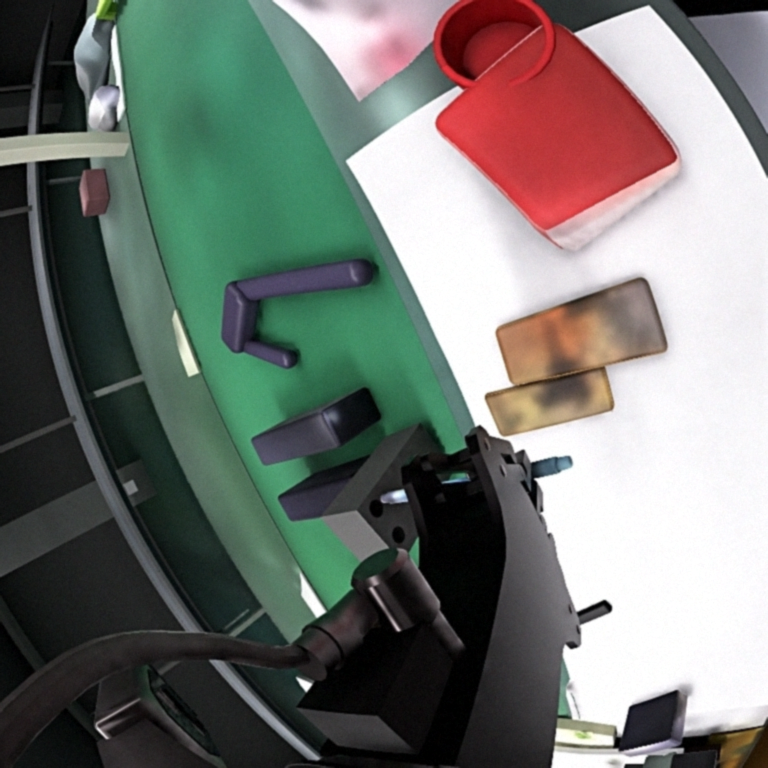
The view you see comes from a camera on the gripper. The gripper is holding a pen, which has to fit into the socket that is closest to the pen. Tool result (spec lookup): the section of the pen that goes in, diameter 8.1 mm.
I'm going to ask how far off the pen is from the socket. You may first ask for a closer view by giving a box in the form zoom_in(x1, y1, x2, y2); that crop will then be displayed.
zoom_in(340, 440, 440, 540)
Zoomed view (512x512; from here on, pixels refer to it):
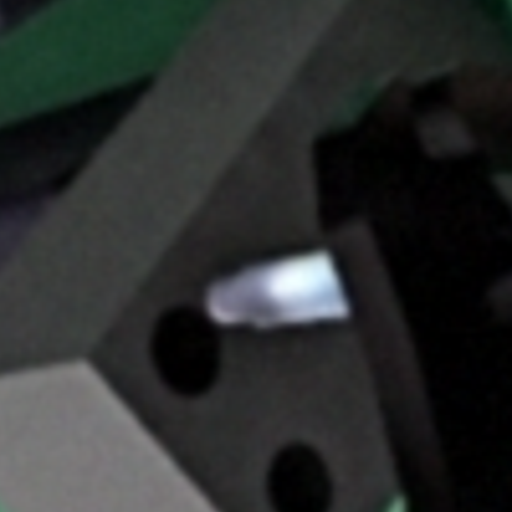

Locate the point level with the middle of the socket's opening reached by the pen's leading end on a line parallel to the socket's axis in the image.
(201, 305)

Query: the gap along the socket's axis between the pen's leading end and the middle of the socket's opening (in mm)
4.4

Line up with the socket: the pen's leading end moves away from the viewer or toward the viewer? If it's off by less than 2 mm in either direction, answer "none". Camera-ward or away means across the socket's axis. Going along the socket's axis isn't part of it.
Toward

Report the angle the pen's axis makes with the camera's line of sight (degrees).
39

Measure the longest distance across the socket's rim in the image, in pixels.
94

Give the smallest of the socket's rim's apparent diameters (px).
69

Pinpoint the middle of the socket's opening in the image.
(186, 351)

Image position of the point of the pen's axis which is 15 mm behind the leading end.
(299, 288)

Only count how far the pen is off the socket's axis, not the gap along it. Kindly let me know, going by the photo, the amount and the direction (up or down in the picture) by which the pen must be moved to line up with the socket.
Down, 5.6 mm

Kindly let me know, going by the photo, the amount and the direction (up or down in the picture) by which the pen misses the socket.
Up, 5.6 mm

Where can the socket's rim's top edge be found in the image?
(176, 305)

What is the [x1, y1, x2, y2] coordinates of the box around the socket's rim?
[150, 305, 221, 397]

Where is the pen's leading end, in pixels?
(224, 300)

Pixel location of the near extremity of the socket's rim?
(151, 359)

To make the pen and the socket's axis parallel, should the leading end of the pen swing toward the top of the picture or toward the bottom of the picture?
Down
